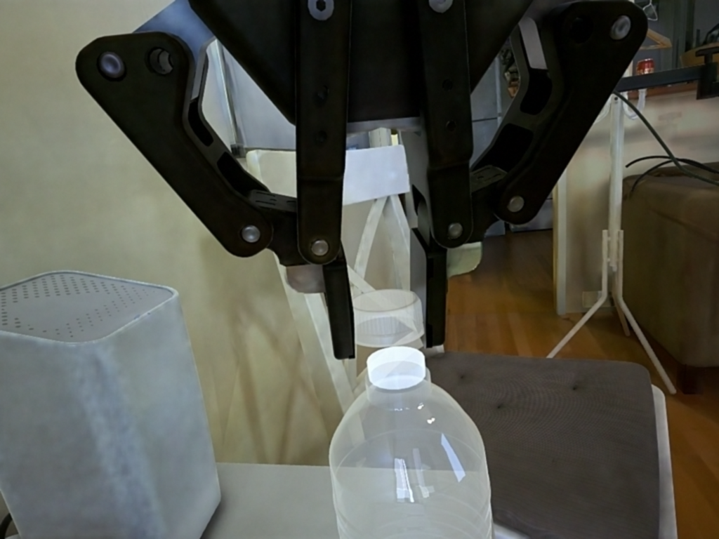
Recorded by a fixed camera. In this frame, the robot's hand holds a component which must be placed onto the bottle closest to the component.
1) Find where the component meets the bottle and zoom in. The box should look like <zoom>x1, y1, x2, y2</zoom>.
<zoom>300, 270, 450, 420</zoom>
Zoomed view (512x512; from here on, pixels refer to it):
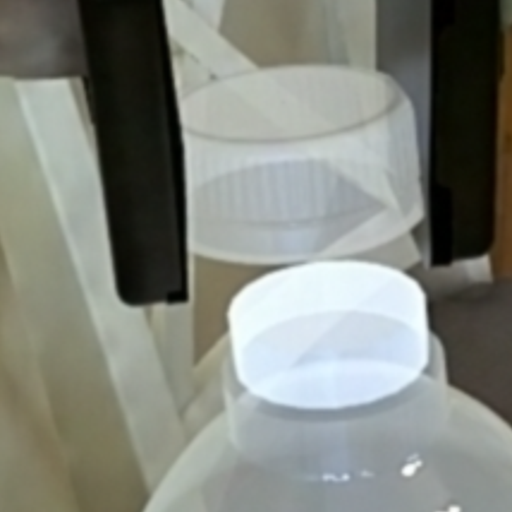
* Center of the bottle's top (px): (325, 303)
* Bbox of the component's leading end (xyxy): [160, 157, 430, 265]
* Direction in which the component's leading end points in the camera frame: [0.10, 0.96, 0.24]
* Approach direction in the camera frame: [0.12, 0.96, 0.25]
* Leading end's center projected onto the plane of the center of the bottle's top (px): (308, 341)
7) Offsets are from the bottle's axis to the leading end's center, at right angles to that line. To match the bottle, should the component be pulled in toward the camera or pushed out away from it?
Pushed out
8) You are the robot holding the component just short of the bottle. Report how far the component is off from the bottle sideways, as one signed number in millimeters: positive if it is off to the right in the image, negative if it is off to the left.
-2.2 mm
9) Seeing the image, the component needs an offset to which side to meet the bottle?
The right
